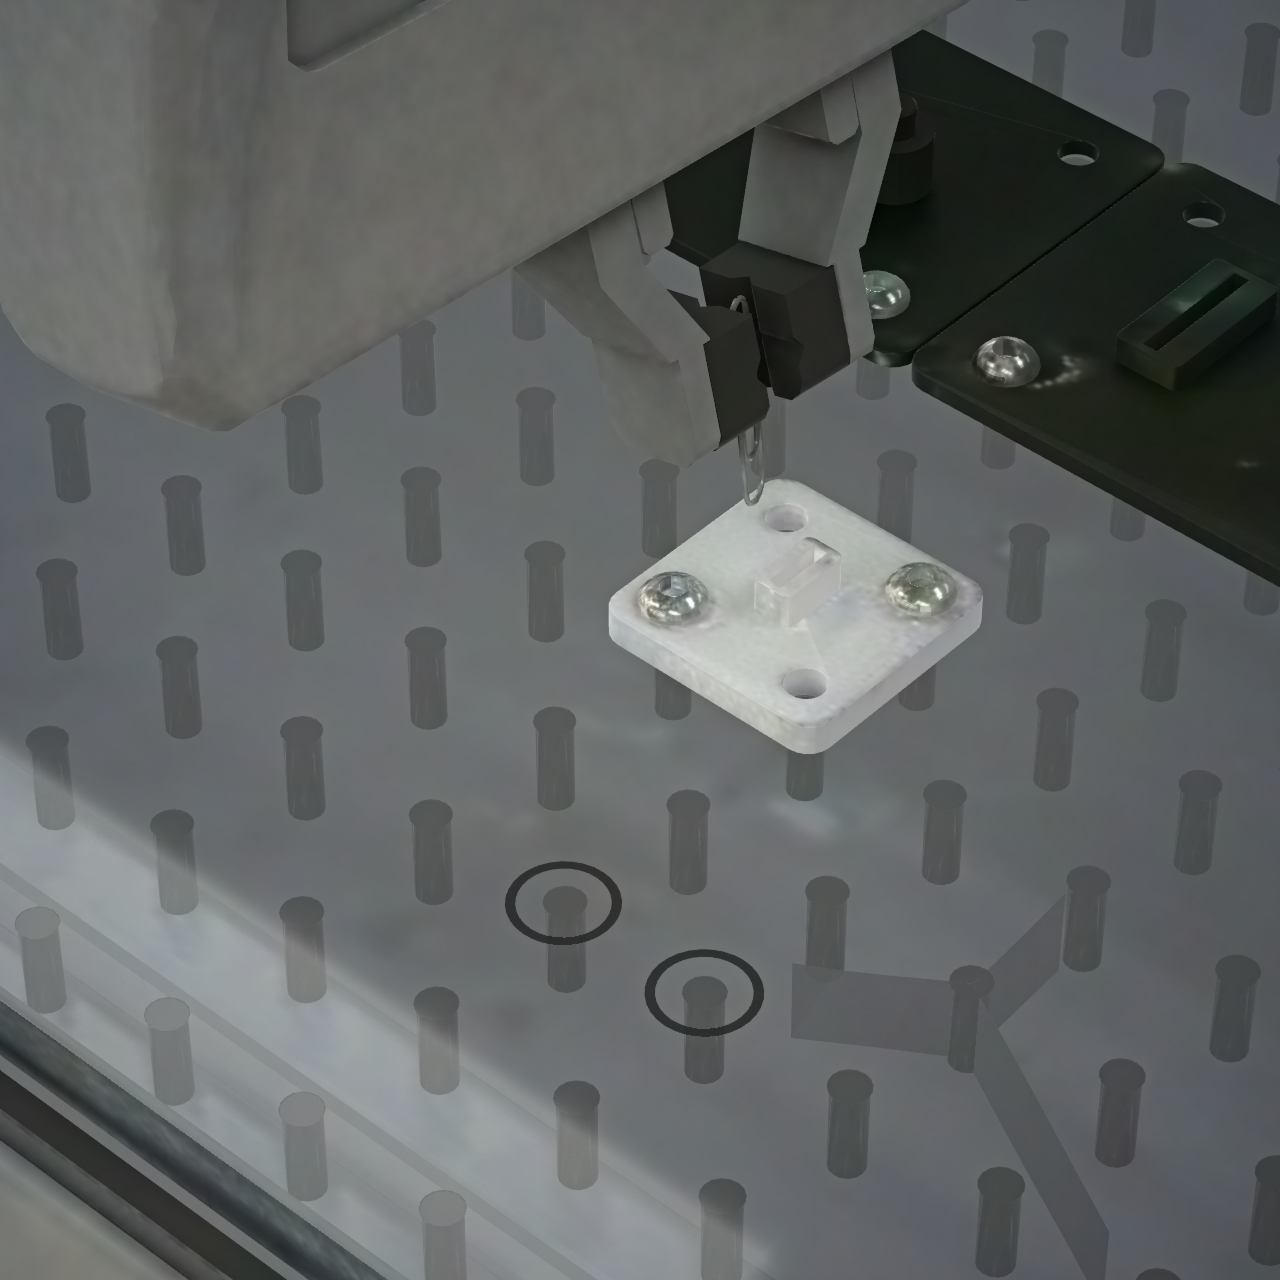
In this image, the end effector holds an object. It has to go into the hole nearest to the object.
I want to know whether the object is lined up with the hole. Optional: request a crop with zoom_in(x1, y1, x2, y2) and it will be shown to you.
zoom_in(640, 430, 850, 640)
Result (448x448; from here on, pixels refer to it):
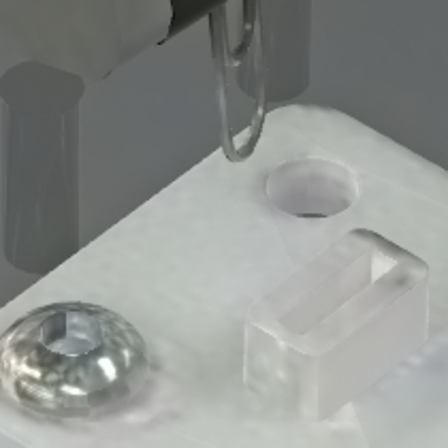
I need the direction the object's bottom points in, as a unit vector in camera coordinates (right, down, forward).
[0.09, 0.79, 0.60]
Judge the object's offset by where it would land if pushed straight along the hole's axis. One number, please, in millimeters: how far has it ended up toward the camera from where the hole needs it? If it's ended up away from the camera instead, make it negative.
-6.7 mm
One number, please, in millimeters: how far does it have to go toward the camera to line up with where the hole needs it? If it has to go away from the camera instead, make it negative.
+6.7 mm
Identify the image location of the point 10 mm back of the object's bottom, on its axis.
(236, 30)
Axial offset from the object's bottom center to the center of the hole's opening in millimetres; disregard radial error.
5.9 mm
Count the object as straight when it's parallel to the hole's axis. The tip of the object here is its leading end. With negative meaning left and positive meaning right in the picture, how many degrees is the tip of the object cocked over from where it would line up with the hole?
5.3°
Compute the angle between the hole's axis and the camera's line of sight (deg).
48.5°
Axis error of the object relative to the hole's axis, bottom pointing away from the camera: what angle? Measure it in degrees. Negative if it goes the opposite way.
-5.2
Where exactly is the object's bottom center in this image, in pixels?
(248, 153)
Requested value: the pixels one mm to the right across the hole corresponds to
15.1
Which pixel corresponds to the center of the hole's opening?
(337, 290)
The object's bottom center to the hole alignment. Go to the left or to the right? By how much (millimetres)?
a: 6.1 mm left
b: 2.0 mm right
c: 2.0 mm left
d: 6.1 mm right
d
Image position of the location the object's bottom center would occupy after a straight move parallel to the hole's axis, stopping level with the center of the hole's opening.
(247, 220)
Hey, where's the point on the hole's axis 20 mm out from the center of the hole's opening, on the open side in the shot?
(344, 59)
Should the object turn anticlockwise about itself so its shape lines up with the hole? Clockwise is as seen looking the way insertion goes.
no
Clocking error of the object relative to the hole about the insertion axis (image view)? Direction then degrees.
CCW 20.8 deg
